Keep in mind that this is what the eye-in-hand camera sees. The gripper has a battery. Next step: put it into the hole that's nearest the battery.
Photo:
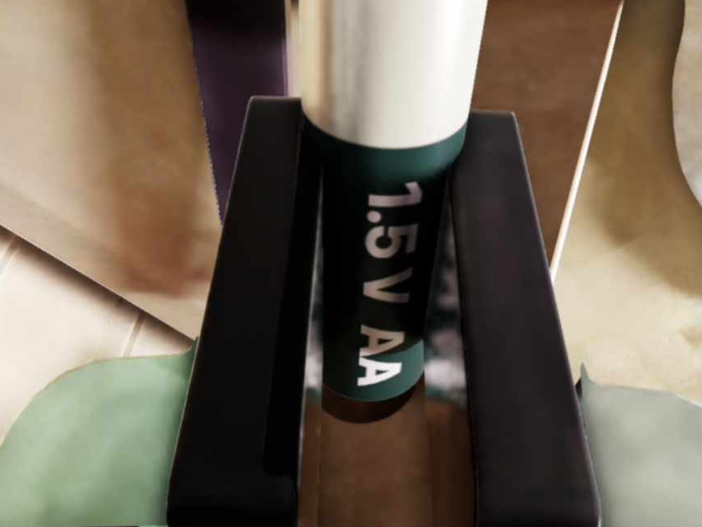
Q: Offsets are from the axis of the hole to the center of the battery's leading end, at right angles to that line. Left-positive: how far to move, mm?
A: 0.9 mm

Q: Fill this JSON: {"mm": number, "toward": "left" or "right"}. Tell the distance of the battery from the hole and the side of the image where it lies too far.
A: {"mm": 0.9, "toward": "right"}

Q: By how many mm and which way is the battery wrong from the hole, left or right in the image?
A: 0.9 mm right

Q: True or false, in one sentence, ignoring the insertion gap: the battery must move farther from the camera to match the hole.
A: True, it must move farther from the camera.

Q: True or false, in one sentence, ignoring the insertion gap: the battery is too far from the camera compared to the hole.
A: False, it is not too far from the camera.

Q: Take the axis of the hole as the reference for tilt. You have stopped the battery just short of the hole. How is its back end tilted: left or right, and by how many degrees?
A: Right, 9°

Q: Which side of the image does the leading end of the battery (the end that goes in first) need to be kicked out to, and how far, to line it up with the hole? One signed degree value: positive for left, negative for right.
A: -9°

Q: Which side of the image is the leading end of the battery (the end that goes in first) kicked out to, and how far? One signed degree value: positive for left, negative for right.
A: 9°

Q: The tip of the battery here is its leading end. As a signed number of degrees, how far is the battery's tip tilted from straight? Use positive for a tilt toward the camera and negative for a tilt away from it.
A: +7°

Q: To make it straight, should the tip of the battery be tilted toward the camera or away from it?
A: The tip should be tilted 7° away from the camera.
